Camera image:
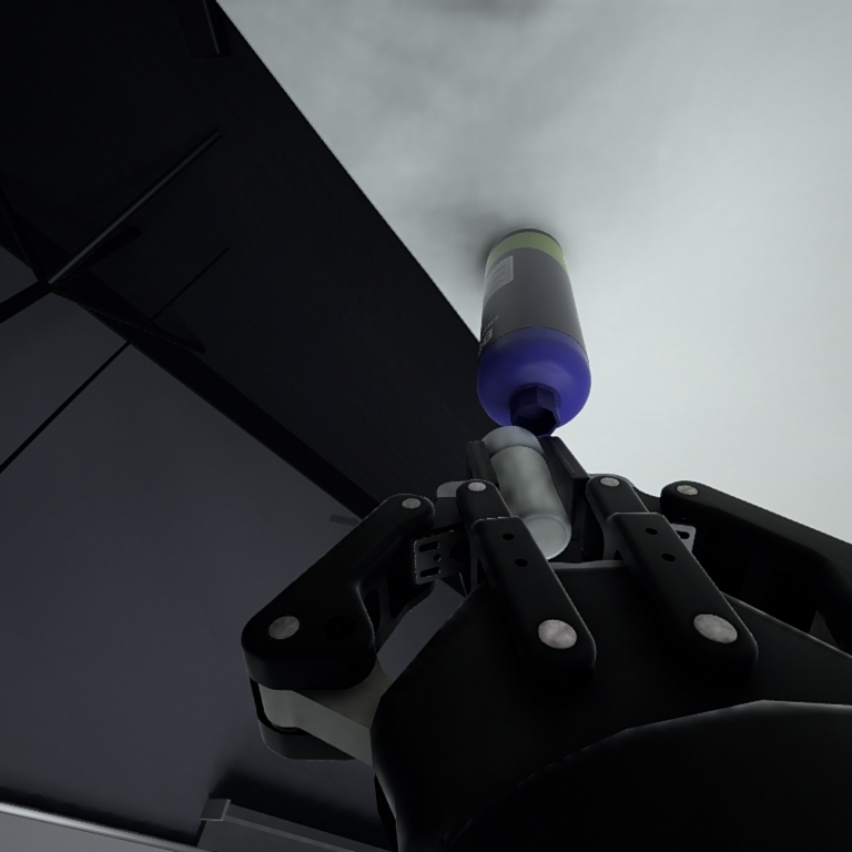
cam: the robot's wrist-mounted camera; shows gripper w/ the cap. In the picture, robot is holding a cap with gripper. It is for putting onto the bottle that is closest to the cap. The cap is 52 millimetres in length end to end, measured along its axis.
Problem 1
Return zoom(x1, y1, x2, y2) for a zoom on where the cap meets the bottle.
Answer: zoom(360, 390, 630, 660)
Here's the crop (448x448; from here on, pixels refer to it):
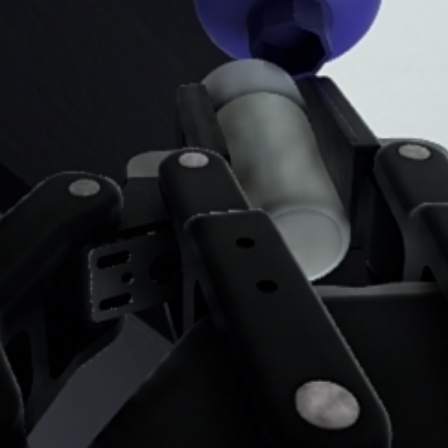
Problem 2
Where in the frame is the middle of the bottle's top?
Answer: (290, 51)
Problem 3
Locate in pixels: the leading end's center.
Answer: (244, 106)
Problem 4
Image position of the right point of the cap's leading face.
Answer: (298, 100)
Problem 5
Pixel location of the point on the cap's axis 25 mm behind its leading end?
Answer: (267, 163)
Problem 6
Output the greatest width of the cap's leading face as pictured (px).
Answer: 108
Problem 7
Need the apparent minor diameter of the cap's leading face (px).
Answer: 93
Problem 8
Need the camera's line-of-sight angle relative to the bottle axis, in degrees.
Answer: 42
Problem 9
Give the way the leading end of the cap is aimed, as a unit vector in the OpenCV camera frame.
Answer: [-0.02, -0.41, 0.91]
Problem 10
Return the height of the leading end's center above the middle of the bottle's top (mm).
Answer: 15.4
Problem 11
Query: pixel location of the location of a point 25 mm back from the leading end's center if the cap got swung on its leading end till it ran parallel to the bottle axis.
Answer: (244, 191)
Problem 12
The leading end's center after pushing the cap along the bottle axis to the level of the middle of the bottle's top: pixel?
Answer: (244, 62)
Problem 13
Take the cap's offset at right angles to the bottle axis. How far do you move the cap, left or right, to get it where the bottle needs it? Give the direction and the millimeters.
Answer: 11.0 mm right
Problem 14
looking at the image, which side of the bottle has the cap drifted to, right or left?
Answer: left
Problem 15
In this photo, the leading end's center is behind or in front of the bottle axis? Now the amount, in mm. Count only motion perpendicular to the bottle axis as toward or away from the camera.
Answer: 3.0 mm behind
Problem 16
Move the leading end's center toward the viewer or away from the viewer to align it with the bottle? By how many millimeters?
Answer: 3.0 mm toward
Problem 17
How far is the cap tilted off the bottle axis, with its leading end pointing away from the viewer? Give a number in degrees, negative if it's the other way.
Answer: 17
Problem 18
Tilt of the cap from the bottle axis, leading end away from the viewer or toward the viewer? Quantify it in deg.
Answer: 17° away
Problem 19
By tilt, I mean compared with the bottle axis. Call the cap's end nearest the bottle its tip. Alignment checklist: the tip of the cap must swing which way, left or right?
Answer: right
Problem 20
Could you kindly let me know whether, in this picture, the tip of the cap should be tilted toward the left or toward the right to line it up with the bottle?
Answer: The tip should be tilted toward the right.
